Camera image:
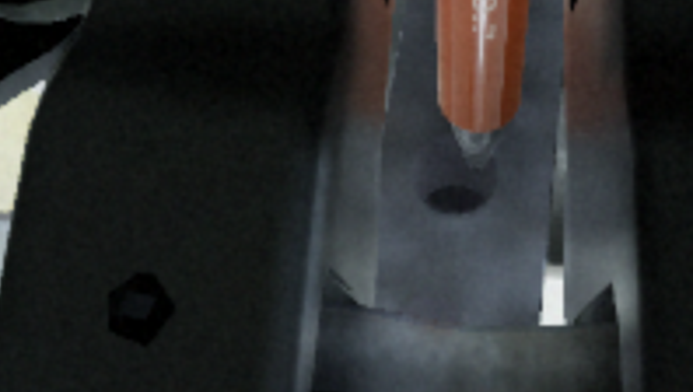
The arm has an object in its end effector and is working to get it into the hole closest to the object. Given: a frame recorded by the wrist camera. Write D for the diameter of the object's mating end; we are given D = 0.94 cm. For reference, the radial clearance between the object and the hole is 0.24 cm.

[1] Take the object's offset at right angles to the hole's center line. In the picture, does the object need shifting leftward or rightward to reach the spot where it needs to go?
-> It needs shifting leftward.

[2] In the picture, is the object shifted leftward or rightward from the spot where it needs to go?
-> It's shifted rightward.

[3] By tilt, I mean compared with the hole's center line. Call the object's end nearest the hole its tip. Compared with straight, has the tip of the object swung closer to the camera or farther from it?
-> closer

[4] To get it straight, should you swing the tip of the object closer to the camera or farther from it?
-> farther

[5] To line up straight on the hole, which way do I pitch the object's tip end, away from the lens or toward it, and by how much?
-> Away from the lens, 3.6°
